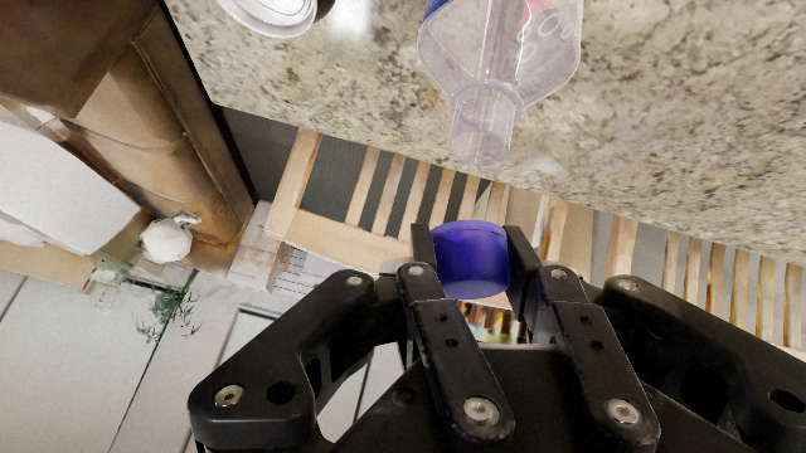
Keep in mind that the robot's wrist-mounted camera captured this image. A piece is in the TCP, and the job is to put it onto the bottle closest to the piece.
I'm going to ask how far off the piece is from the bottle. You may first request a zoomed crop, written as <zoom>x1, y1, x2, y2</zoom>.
<zoom>320, 40, 600, 320</zoom>
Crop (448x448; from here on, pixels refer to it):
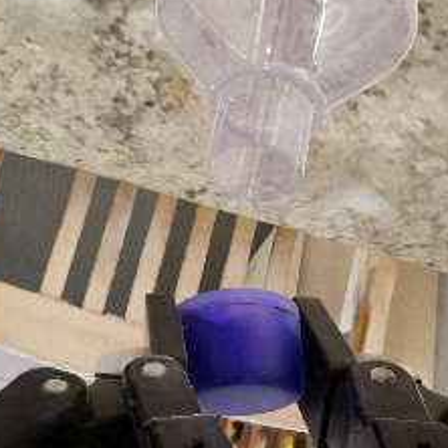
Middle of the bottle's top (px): (252, 173)
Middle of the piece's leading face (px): (233, 315)
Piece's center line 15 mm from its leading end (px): (237, 373)
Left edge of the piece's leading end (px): (169, 316)
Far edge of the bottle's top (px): (247, 201)
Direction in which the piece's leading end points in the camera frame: [0.00, -0.90, 0.43]
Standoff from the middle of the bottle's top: 35.9 mm
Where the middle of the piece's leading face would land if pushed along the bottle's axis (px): (255, 194)
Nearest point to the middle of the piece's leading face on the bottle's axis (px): (228, 298)
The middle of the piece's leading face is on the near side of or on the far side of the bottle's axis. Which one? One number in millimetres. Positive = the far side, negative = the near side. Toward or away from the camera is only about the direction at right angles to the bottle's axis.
9.0
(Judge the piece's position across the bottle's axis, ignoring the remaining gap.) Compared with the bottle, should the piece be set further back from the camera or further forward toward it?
Further forward
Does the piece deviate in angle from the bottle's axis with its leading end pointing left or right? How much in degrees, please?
13° left
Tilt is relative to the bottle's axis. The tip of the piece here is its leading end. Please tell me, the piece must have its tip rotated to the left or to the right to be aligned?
To the right.
